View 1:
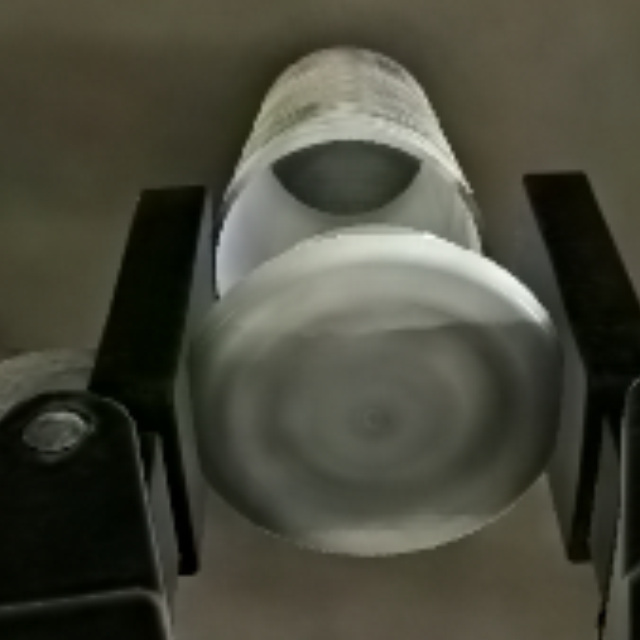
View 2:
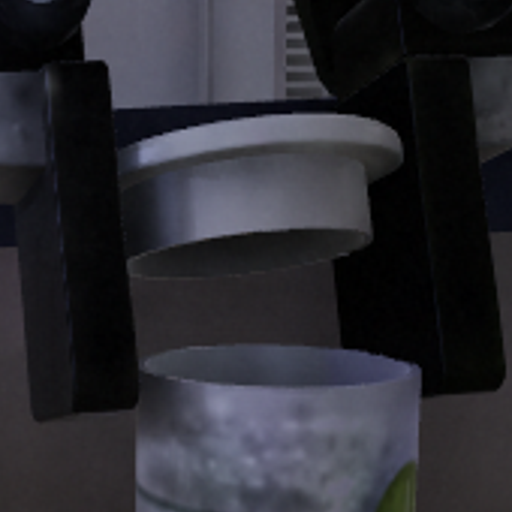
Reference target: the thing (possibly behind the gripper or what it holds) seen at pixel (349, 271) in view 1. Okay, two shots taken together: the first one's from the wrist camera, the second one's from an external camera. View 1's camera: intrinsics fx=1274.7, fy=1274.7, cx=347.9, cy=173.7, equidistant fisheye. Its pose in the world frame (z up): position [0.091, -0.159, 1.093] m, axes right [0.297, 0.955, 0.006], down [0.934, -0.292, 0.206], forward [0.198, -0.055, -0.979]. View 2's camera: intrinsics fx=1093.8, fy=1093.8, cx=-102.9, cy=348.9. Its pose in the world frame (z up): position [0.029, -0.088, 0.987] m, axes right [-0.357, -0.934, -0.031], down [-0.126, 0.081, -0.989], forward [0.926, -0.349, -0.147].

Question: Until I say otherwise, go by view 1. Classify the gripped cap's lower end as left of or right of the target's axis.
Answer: Right

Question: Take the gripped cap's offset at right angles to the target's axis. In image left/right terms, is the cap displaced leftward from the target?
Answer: No

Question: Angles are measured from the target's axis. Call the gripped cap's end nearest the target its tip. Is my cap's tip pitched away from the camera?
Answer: No.

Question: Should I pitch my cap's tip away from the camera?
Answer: Yes.

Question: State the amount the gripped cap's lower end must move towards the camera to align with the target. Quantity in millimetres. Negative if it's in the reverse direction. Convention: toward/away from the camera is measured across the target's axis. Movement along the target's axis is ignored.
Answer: 4.4

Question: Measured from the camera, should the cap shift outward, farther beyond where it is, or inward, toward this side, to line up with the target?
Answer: Inward

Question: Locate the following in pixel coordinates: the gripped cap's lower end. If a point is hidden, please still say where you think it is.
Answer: [371, 349]

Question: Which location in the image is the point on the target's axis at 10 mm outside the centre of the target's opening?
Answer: [349, 300]

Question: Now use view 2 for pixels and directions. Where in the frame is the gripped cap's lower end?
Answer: [242, 256]

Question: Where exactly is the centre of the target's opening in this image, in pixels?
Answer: [272, 364]

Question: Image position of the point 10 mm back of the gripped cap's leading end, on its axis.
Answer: [233, 170]

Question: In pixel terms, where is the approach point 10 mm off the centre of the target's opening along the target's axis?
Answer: [274, 274]

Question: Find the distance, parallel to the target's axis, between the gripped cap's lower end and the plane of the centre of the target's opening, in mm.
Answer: 11.8 mm

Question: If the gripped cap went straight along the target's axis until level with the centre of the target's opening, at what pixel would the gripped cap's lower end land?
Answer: [240, 359]

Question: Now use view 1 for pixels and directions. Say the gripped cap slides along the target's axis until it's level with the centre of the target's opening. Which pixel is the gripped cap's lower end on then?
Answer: [368, 311]
